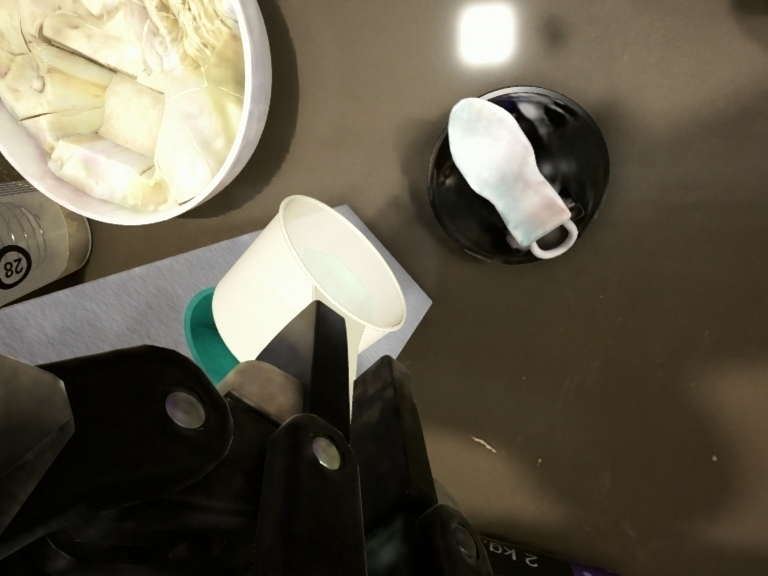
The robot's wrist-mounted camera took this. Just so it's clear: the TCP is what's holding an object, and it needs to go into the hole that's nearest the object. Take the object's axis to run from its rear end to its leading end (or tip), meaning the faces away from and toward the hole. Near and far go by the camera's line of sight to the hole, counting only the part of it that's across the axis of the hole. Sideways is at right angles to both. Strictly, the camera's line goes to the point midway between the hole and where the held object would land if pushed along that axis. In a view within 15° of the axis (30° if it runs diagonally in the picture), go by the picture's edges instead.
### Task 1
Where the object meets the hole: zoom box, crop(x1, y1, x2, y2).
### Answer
crop(110, 200, 430, 520)
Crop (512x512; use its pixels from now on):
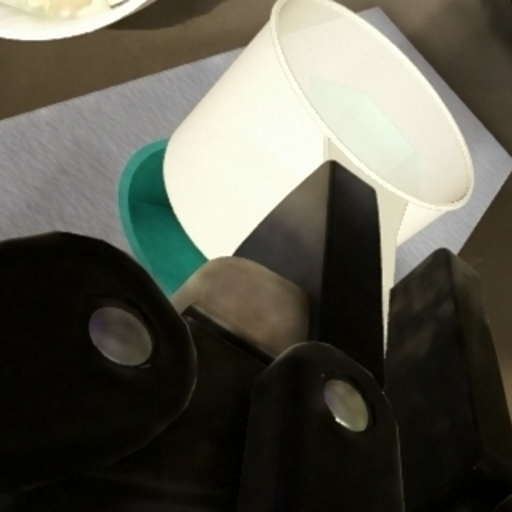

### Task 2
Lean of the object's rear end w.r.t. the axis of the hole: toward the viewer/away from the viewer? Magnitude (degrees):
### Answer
1 degree away

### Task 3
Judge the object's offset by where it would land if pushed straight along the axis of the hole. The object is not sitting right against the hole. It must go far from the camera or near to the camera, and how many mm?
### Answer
Far from the camera, by 1.9 mm.

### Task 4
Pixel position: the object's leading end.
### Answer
[256, 211]

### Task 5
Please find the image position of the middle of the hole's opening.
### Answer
[232, 235]

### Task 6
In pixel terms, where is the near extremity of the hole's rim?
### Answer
[172, 292]

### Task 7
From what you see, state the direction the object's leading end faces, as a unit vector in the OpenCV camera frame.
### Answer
[-0.71, 0.60, 0.37]

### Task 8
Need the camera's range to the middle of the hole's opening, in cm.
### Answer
17.2 cm

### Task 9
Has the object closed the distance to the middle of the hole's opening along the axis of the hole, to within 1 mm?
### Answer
no

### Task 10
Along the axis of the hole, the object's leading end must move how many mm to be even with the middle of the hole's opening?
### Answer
9.7 mm

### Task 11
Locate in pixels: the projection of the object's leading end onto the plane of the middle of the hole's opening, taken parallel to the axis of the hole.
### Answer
[227, 238]

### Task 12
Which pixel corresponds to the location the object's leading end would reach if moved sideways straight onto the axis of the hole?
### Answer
[261, 208]
